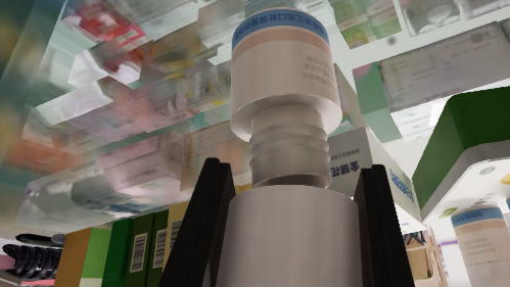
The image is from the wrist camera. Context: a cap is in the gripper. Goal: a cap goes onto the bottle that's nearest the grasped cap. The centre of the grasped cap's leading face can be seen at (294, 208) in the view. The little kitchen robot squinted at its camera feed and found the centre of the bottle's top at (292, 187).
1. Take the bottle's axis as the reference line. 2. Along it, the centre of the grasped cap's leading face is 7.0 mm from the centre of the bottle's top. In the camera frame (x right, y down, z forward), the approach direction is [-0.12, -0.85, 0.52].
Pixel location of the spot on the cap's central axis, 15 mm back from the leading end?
(291, 259)

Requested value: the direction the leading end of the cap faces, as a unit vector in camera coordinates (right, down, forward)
[0.01, -0.82, 0.58]

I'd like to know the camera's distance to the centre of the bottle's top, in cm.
11.5 cm

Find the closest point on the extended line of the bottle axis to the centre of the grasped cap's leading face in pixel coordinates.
(294, 208)

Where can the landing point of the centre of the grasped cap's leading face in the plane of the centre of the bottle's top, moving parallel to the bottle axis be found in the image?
(292, 187)

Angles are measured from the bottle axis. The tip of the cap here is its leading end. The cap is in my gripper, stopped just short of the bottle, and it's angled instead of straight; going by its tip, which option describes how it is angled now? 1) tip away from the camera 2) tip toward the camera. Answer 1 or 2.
1

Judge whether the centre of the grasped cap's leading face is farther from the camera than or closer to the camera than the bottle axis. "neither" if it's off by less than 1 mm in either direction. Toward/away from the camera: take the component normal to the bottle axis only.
neither
